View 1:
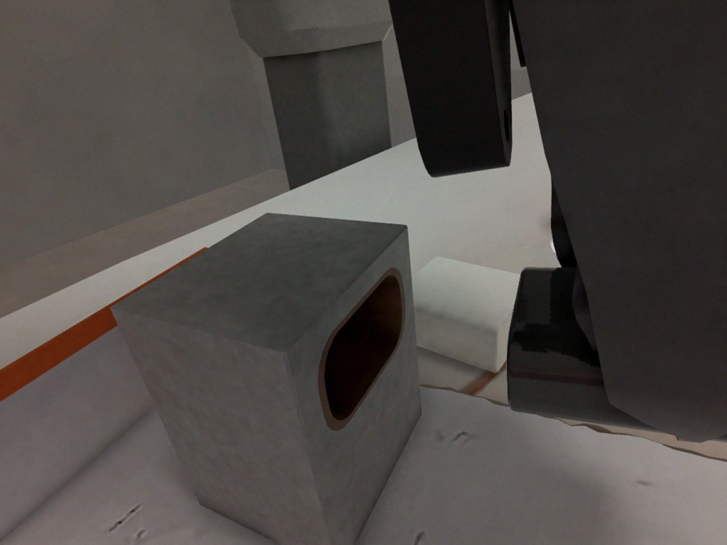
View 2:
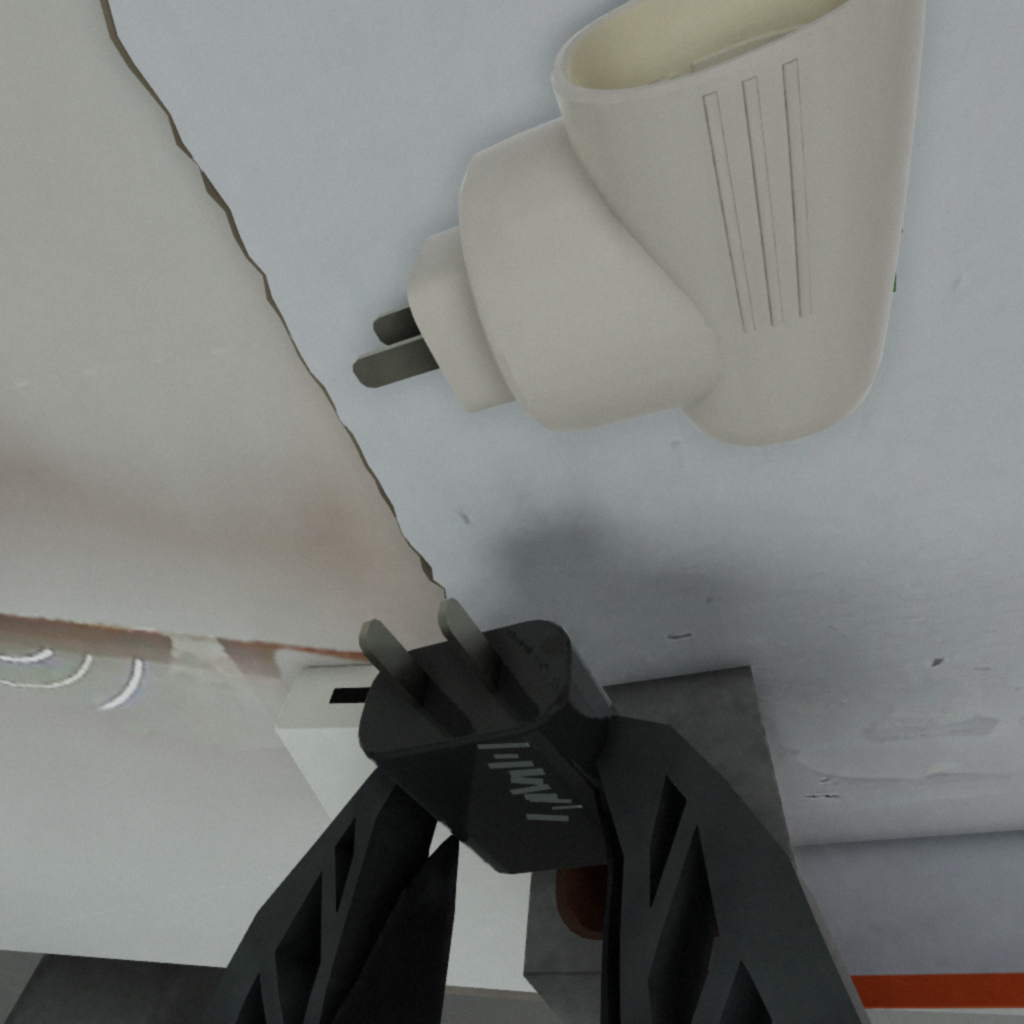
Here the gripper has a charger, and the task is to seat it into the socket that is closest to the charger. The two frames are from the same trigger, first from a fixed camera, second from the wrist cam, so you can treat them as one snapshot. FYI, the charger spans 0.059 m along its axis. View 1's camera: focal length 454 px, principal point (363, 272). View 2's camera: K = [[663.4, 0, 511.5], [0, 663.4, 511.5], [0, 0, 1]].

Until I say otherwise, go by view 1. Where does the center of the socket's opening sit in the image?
(369, 342)
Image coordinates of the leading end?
(516, 332)
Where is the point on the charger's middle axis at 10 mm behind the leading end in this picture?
(566, 336)
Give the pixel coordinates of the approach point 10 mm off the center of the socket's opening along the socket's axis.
(407, 351)
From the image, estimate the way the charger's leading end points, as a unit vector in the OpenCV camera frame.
[-0.91, -0.03, 0.41]
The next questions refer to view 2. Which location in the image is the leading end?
(568, 813)
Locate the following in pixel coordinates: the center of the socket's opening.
(654, 870)
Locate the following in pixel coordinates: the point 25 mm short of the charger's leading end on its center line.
(510, 745)
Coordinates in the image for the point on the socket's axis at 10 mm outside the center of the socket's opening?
(642, 847)
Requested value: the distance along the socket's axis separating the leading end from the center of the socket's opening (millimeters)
32.4
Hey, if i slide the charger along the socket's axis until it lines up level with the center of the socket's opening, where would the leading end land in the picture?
(613, 893)
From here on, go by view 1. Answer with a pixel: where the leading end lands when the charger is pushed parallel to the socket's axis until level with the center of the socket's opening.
(383, 308)
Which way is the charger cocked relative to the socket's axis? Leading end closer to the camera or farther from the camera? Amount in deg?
2 deg closer
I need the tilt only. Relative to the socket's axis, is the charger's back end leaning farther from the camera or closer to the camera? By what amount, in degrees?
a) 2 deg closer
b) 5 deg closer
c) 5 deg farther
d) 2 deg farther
d
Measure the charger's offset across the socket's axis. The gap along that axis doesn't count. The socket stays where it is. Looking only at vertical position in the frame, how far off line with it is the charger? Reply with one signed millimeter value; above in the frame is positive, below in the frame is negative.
+8.9 mm
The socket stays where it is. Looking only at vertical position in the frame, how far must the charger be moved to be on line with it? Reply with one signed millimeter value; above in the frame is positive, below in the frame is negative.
-8.9 mm
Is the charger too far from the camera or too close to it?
Too far from the camera, by 4.1 mm.
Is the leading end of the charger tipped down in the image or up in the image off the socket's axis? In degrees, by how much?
6 deg down
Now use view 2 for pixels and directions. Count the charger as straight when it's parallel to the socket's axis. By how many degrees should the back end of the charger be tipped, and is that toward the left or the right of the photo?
6°, toward the right.
